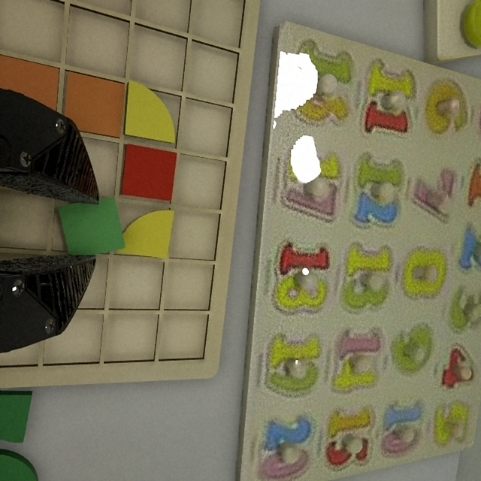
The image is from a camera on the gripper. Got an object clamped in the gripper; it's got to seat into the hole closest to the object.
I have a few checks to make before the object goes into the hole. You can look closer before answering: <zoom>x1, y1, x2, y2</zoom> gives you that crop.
<zoom>0, 150, 160, 310</zoom>
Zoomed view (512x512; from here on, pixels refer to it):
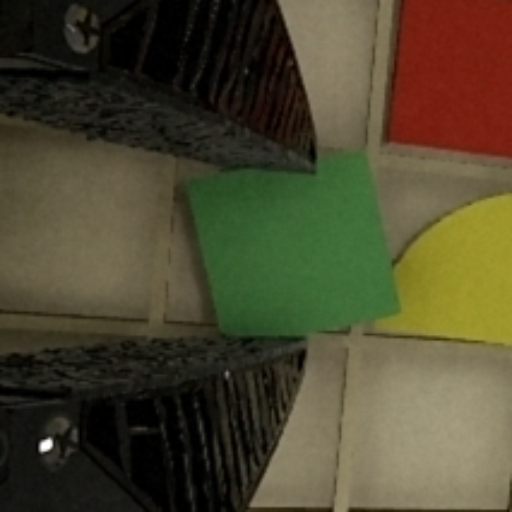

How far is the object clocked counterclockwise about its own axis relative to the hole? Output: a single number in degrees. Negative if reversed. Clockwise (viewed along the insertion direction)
17

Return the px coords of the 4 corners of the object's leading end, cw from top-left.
(185, 181), (362, 152), (398, 313), (225, 350)

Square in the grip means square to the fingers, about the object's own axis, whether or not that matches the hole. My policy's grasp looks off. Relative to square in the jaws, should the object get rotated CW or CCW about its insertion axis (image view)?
CW

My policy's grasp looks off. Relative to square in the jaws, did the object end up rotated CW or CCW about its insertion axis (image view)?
CCW

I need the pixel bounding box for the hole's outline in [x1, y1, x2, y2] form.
[162, 142, 366, 335]

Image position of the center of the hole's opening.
(266, 242)

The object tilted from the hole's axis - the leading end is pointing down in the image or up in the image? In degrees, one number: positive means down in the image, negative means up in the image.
7

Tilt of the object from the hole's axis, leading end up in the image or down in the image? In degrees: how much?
Down, 7°

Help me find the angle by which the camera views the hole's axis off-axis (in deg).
6°

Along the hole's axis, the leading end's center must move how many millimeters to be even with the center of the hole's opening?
Hard to tell from nearly end-on: about 0 to 9 mm. A side view would help.

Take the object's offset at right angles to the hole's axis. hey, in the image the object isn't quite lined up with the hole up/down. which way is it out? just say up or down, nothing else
down

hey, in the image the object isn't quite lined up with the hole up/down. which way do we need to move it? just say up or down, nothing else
up

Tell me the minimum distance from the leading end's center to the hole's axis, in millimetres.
4.2 mm
